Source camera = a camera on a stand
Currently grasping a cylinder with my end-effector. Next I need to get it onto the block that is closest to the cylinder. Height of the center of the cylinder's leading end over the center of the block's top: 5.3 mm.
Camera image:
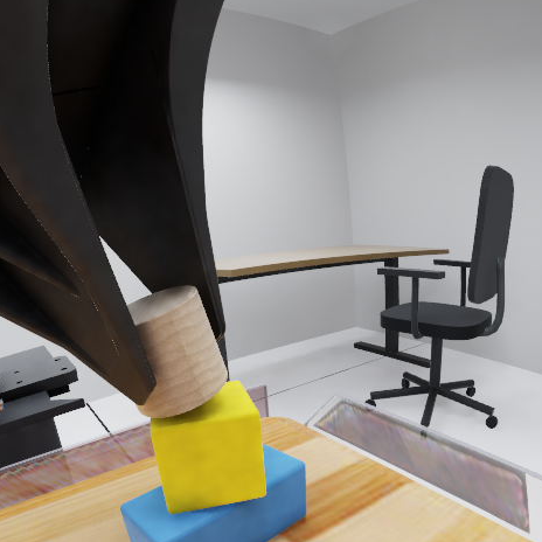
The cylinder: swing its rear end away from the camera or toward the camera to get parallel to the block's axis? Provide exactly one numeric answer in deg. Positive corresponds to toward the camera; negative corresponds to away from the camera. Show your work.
If it were straight, the cylinder would be seen about 70° from end-on
It's seen about 65° from end-on
Its rear end leans 70 - 65 = 5° toward the camera, so its bottom points away from the camera
=> -5
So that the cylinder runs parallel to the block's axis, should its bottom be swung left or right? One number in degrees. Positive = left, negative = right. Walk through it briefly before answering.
Bottom at (182, 389)
20 mm back along its center line: (158, 333)
If it were straight, that would be at (172, 328)
The difference has a component of 14.8 px left
At about 3.34 px/mm, that's 14.8 / 3.34 = 4.4 mm
Its rear end leans asin(4.4 / 20) = 13° that way, so its bottom points right
=> +13
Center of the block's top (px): (199, 401)
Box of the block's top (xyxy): [149, 378, 260, 430]
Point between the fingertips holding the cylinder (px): (187, 364)
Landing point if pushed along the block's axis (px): (184, 405)
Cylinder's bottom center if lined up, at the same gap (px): (197, 386)
